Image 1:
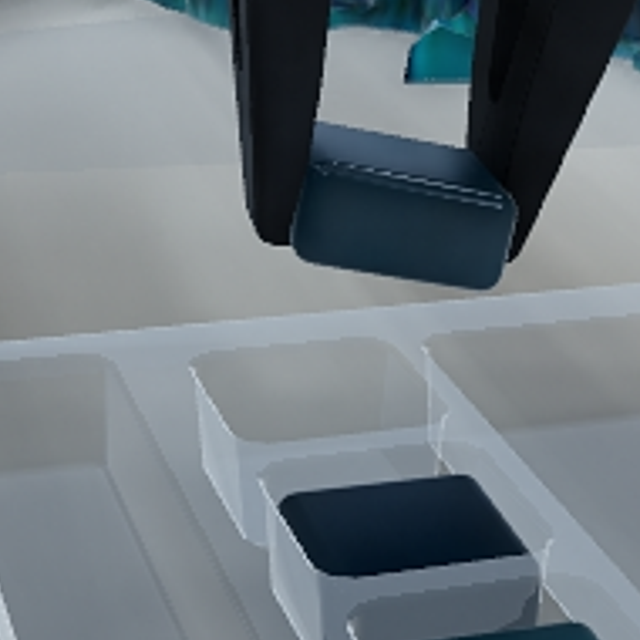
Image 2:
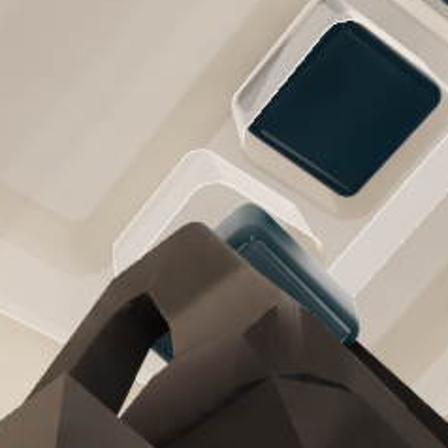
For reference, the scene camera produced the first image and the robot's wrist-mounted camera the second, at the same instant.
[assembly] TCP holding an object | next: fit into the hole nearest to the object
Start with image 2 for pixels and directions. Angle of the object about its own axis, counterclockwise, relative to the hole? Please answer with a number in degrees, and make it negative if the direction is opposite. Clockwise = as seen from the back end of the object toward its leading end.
-9

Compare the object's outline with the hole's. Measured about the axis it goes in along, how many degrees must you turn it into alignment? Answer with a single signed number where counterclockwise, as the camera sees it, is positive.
+9 degrees

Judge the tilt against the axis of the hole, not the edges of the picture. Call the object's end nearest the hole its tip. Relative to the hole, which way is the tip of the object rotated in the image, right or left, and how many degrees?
Right, 8 degrees

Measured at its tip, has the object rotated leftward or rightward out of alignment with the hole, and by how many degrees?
Rightward, 8°

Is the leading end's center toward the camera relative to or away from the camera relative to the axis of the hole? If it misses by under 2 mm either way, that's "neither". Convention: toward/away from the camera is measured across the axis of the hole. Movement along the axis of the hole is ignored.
Toward

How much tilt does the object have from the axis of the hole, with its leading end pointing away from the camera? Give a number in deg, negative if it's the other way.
9
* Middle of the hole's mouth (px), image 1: [316, 386]
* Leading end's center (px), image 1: [379, 252]
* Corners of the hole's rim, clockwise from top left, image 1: [184, 355], [383, 335], [456, 420], [240, 445]
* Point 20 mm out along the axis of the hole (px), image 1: [318, 200]
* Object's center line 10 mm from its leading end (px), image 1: [400, 153]
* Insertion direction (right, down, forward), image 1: [-0.05, 0.89, 0.46]
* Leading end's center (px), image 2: [245, 296]
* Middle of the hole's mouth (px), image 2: [221, 276]
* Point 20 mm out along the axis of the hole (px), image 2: [250, 361]
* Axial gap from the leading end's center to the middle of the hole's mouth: 16.2 mm
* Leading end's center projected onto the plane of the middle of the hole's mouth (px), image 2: [221, 230]
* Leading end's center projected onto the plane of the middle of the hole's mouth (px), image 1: [375, 404]

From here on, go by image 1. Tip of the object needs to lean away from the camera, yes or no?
Yes

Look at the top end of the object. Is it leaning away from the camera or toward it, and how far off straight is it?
Away from the camera, 5 degrees

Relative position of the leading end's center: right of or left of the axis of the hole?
Right

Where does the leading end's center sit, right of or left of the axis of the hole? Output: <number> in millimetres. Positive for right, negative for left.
6.0
